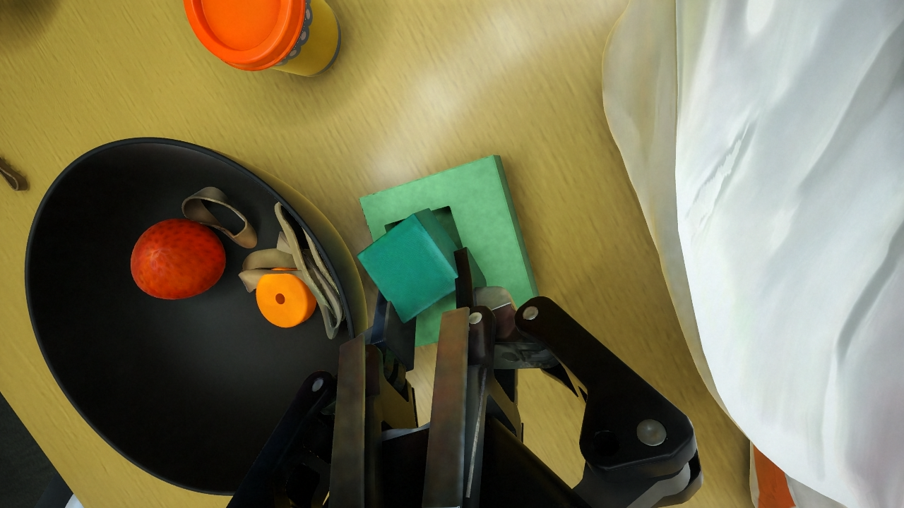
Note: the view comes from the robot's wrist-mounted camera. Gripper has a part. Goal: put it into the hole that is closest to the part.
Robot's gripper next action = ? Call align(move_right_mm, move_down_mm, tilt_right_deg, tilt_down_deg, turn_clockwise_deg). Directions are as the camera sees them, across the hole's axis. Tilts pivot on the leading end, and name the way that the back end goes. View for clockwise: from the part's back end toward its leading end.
align(-0.2, -0.5, 0, 0, 18)

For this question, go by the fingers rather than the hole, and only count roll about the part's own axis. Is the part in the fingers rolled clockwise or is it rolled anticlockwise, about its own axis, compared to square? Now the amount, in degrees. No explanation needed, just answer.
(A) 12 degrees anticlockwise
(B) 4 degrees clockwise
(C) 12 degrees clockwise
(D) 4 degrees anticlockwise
A
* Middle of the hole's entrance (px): (427, 253)
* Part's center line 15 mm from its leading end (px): (414, 265)
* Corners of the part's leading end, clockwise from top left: (376, 244), (429, 206), (473, 270), (419, 305)
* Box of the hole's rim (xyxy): [382, 205, 473, 298]
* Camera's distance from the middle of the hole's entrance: 19.5 cm
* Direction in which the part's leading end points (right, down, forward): [0.21, -0.22, 0.95]
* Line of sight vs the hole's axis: 20 degrees
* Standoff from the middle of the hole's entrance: 6.4 mm
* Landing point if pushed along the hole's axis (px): (428, 254)
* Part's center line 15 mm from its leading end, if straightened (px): (414, 265)
